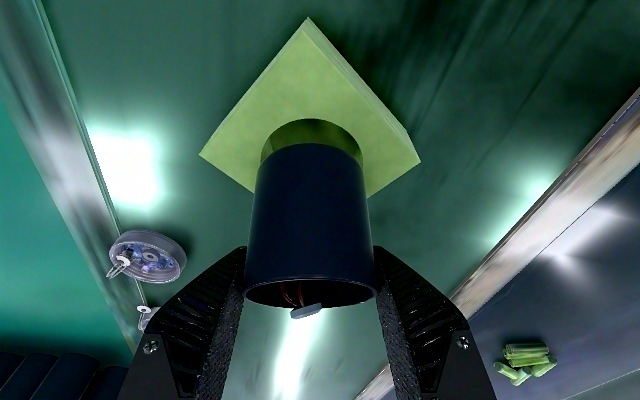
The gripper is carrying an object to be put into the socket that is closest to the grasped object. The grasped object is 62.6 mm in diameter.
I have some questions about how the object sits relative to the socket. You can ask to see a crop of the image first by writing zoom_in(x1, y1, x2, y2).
zoom_in(160, 30, 510, 380)
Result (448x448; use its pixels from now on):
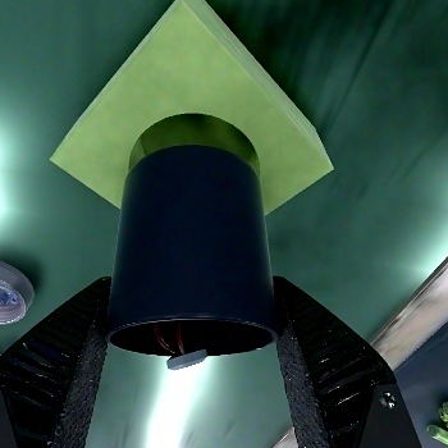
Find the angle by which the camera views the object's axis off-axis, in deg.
54 deg
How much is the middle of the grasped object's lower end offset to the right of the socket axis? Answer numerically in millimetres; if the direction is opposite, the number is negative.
0
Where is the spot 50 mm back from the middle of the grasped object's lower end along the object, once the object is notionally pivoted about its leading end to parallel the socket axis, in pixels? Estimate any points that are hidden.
(184, 269)
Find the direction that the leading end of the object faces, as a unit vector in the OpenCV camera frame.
[-0.02, -0.86, 0.52]
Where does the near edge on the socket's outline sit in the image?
(200, 113)
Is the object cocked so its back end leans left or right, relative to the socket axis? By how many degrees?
Right, 4 deg
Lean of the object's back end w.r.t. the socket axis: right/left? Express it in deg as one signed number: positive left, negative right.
-4
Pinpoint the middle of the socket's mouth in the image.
(194, 175)
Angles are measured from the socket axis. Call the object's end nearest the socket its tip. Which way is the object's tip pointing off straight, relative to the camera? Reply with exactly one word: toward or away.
toward
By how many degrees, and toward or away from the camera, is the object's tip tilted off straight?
19 degrees, toward the camera.
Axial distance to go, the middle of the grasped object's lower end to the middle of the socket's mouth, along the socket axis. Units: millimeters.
10 mm
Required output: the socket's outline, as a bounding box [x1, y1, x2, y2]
[128, 113, 260, 225]
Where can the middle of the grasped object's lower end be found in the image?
(192, 188)
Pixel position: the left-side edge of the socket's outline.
(128, 169)
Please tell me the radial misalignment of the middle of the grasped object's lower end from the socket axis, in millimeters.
1 mm
